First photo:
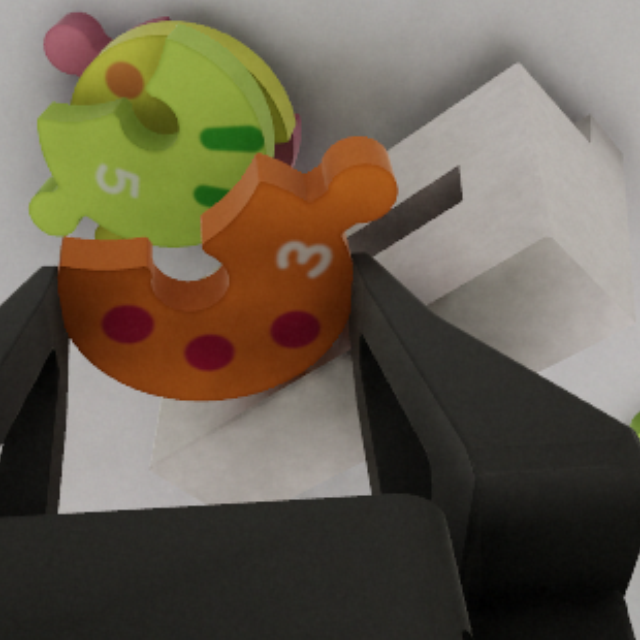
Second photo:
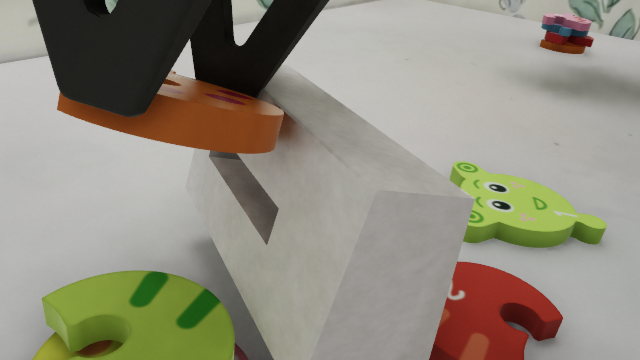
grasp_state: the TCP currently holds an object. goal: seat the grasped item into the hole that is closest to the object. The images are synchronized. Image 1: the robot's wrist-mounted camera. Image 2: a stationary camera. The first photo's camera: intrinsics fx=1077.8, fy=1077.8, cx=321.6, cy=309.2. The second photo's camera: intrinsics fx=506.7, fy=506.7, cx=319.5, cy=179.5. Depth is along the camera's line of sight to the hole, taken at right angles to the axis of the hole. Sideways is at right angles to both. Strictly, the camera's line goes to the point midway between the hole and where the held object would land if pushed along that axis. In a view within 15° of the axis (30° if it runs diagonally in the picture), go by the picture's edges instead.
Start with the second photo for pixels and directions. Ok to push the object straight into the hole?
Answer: Not yet. Tilt the object's rear end 4 deg toward the bottom of the picture and 7 deg to the near side, pivoting on its leading end. Roll it 9 deg clockwise, as seen from its rear end. Shift the object 1.47 cm toward the bottom of the picture and 2.08 cm to the far side. Then push it straight in.

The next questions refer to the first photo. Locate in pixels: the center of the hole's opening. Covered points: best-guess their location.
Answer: (354, 250)

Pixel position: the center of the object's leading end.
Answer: (291, 362)

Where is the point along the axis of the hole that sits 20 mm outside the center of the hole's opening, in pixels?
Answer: (281, 188)

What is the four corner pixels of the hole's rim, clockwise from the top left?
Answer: (260, 293), (459, 164), (463, 200), (257, 329)

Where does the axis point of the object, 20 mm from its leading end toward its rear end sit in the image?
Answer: (224, 298)

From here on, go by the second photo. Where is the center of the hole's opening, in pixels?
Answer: (238, 178)

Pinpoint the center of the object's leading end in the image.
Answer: (274, 124)

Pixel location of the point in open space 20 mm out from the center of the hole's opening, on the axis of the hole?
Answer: (164, 172)

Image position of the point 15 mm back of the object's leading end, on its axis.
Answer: (212, 110)

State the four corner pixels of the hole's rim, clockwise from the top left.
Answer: (216, 126), (278, 208), (267, 245), (208, 156)

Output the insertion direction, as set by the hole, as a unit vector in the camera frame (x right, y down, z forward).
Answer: [0.84, 0.08, 0.53]

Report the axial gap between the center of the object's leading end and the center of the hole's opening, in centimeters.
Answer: 0.13

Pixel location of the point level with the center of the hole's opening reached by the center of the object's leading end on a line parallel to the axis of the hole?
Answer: (279, 125)

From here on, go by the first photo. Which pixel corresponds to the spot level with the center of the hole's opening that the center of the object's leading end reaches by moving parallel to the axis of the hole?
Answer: (296, 366)
